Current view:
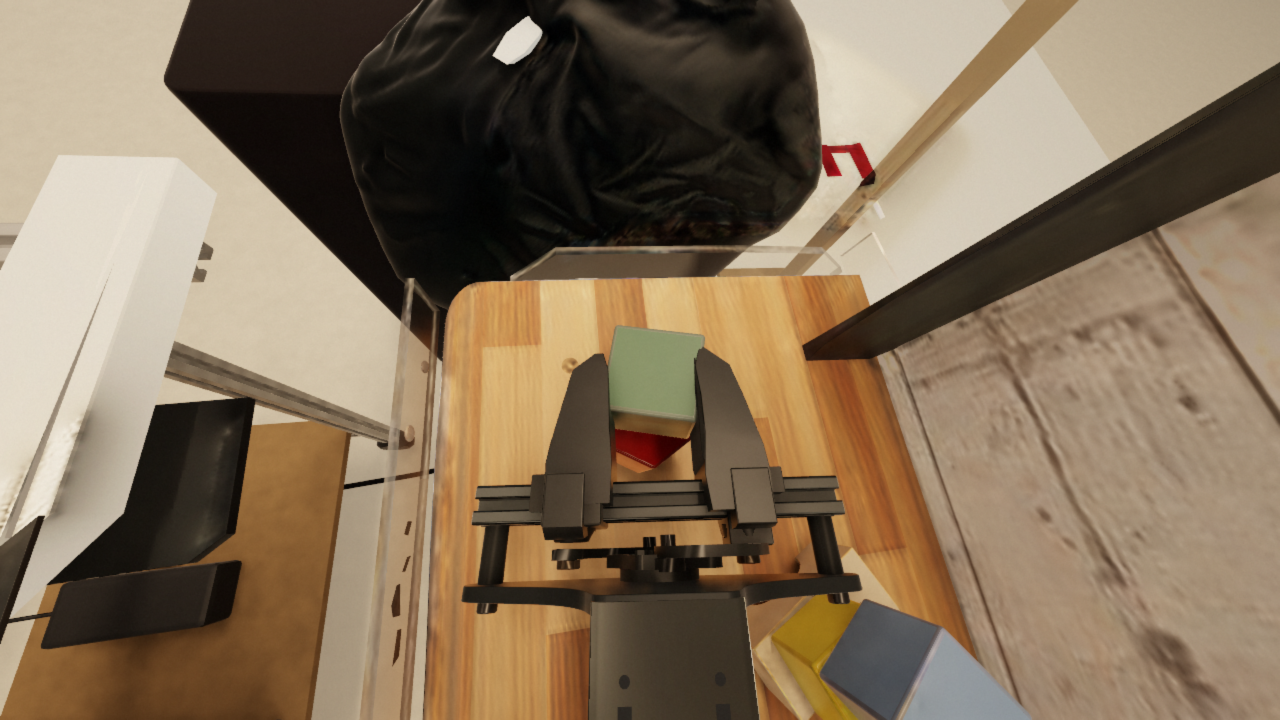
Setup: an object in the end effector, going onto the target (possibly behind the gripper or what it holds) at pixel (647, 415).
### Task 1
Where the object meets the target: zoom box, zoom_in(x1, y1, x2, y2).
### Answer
zoom_in(520, 300, 760, 540)
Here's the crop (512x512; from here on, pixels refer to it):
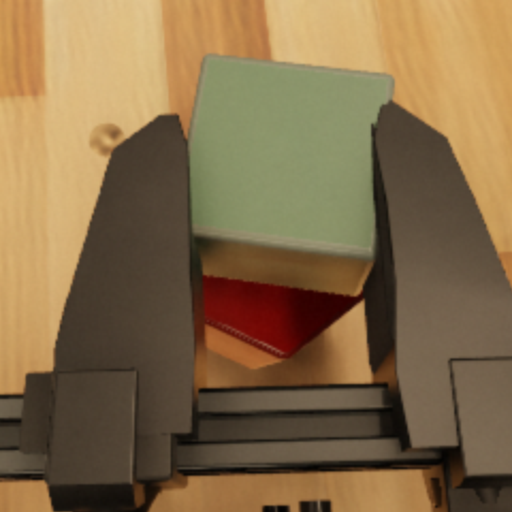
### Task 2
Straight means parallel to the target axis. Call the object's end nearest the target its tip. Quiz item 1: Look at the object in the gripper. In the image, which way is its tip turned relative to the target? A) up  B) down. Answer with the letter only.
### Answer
B
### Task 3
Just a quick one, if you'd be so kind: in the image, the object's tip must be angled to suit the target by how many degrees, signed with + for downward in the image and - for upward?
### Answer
-2°
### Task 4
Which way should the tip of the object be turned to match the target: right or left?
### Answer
Left
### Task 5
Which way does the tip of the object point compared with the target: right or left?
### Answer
Right
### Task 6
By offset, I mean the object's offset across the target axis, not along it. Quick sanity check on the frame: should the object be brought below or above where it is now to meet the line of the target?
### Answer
Below
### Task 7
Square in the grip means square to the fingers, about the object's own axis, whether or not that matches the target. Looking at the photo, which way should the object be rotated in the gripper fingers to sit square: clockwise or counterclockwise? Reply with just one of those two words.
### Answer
counterclockwise
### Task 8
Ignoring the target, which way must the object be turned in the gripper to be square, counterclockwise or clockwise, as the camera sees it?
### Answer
It must be turned counterclockwise in the gripper.
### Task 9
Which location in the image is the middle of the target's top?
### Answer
(271, 246)
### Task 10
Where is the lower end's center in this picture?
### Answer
(284, 205)
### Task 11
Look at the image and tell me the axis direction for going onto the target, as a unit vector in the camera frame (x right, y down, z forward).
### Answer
[-0.14, 0.34, 0.93]
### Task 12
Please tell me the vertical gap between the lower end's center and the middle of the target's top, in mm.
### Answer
18.2 mm
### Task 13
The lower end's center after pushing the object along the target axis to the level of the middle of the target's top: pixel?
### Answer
(269, 228)
